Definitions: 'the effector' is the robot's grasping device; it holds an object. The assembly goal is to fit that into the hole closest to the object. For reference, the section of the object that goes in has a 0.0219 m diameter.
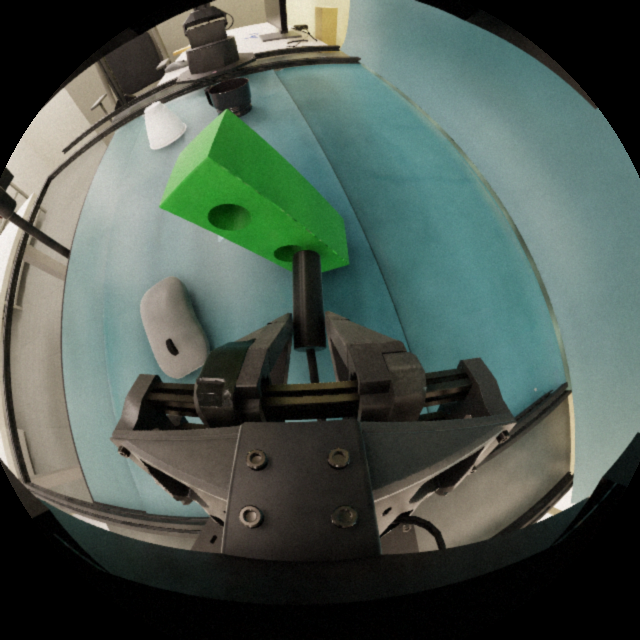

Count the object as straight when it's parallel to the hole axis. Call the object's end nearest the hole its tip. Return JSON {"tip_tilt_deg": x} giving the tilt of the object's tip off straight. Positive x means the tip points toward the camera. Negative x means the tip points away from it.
{"tip_tilt_deg": -5}
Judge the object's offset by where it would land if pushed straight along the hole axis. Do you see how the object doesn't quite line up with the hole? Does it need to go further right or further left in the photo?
It needs to go further left.
